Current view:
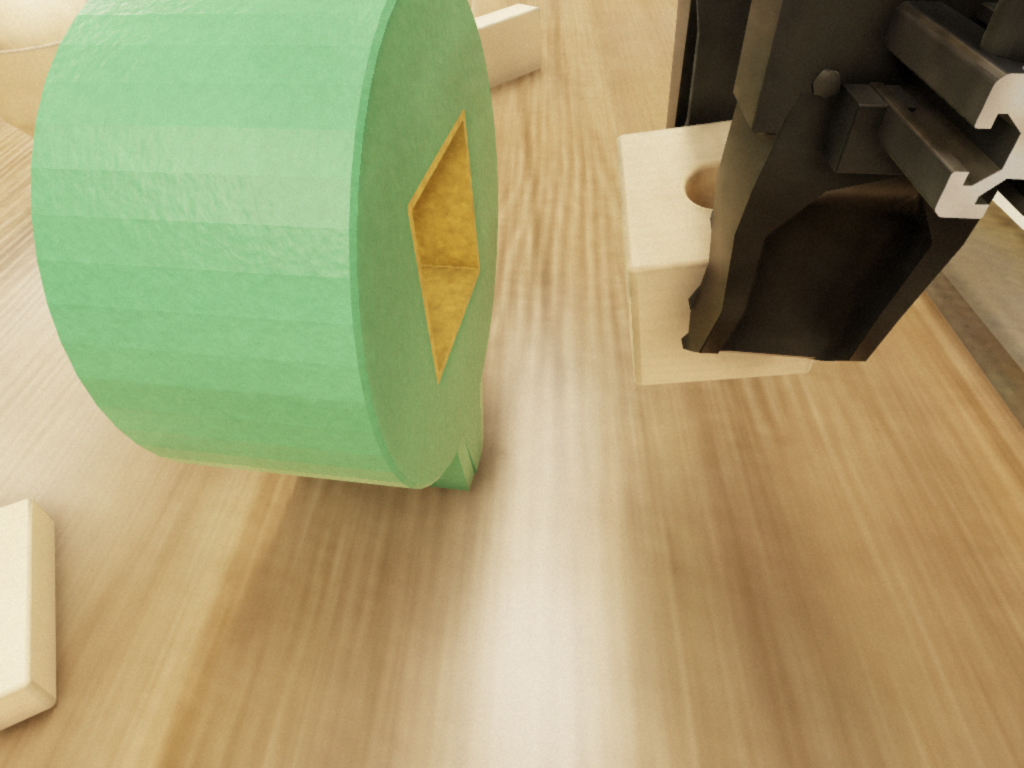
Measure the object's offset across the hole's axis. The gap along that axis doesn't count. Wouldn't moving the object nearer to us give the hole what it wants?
Yes
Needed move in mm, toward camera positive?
2.2 mm
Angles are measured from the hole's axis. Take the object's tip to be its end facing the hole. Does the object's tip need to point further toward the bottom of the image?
No
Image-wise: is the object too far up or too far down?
Too far down
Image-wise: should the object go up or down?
Up
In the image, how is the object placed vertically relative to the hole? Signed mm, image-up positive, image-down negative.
-1.7 mm
